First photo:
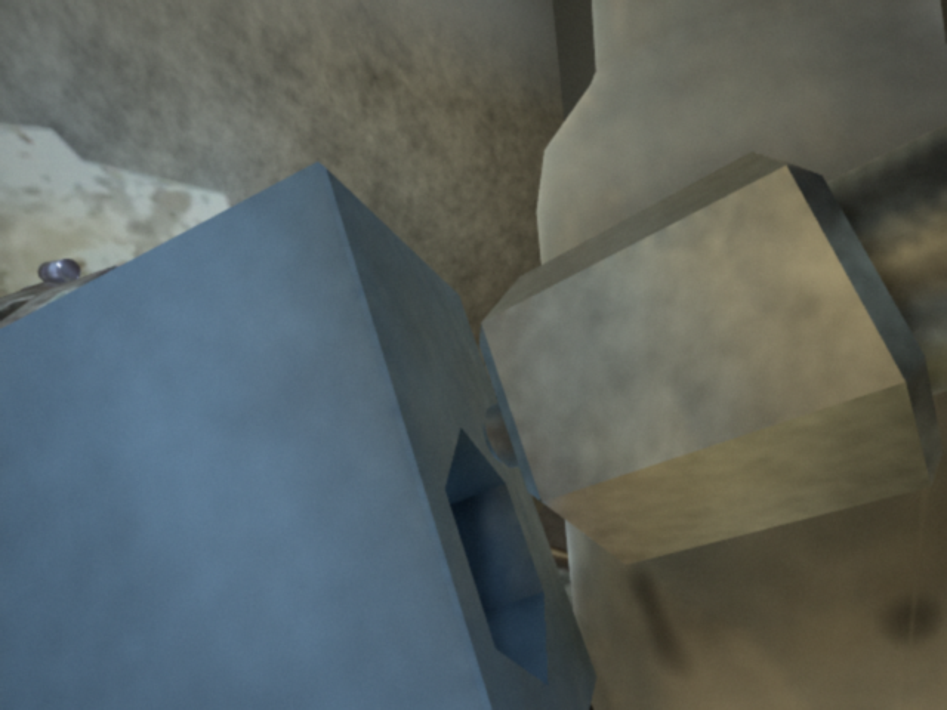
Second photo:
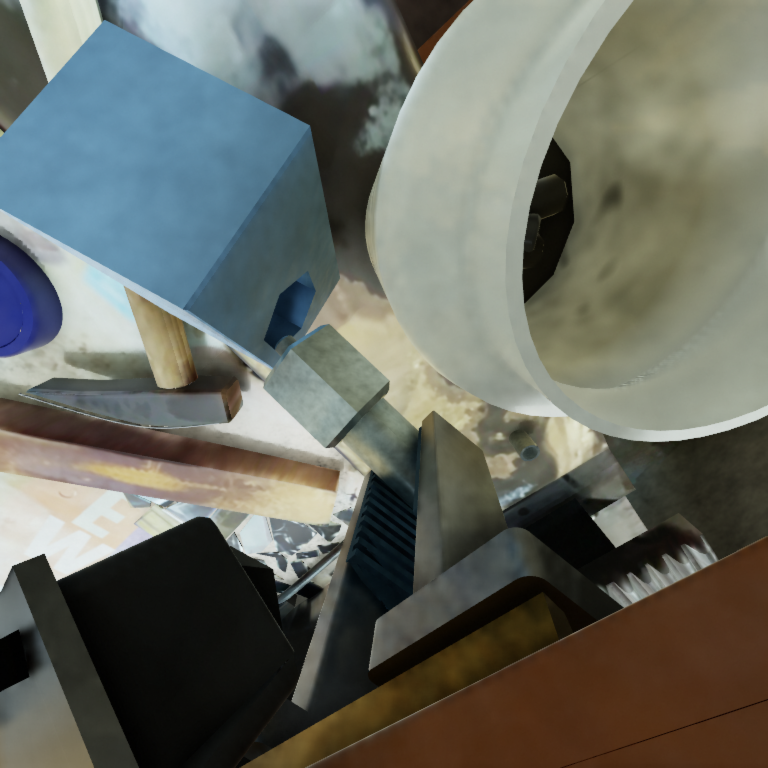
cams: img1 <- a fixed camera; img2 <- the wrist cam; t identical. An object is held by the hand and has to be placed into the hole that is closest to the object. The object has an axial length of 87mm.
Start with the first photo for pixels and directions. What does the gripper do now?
Swing the object's tail end 15° away from the camera, pivoting on its leading end. Shift the object 0.0132 m down in the image and 0.0130 m away from the camera. Then slide it straight in.
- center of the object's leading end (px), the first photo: (496, 439)
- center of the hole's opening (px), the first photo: (501, 548)
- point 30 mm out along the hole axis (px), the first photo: (711, 475)
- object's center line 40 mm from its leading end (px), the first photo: (857, 294)
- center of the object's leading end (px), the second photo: (282, 341)
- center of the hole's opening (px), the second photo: (292, 313)
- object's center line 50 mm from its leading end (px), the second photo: (383, 438)
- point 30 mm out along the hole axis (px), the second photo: (356, 348)
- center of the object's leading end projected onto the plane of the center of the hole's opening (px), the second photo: (263, 332)
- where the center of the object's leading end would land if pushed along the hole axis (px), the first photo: (441, 460)
